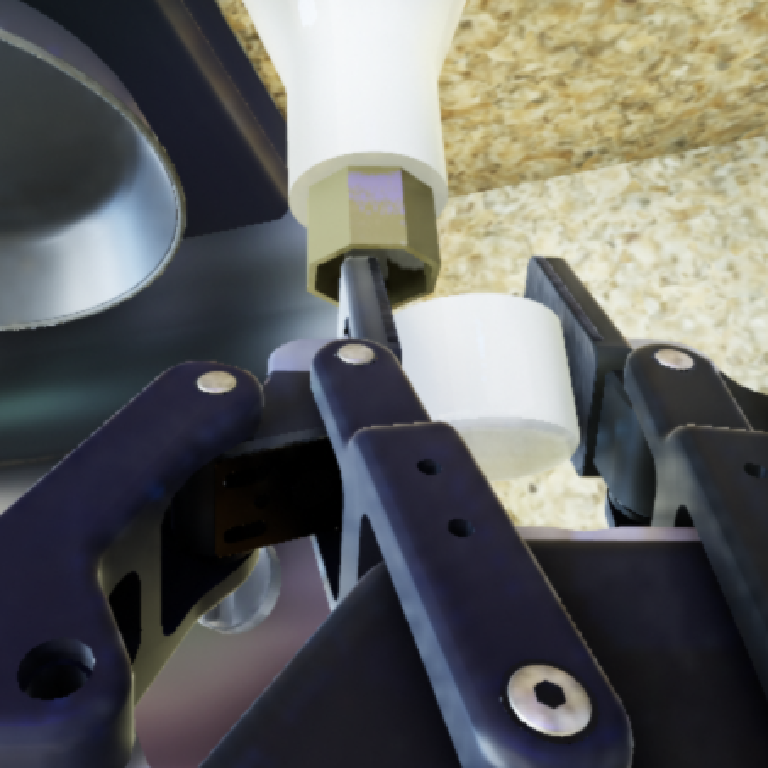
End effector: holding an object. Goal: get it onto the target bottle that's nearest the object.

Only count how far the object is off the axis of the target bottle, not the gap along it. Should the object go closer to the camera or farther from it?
Farther
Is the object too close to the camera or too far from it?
Too close
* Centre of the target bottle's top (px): (372, 278)
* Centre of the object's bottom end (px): (467, 337)
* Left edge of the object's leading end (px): (375, 343)
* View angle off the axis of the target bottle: 60°
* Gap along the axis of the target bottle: 13.9 mm
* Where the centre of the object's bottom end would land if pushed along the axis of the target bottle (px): (458, 265)
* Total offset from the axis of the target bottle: 15.6 mm
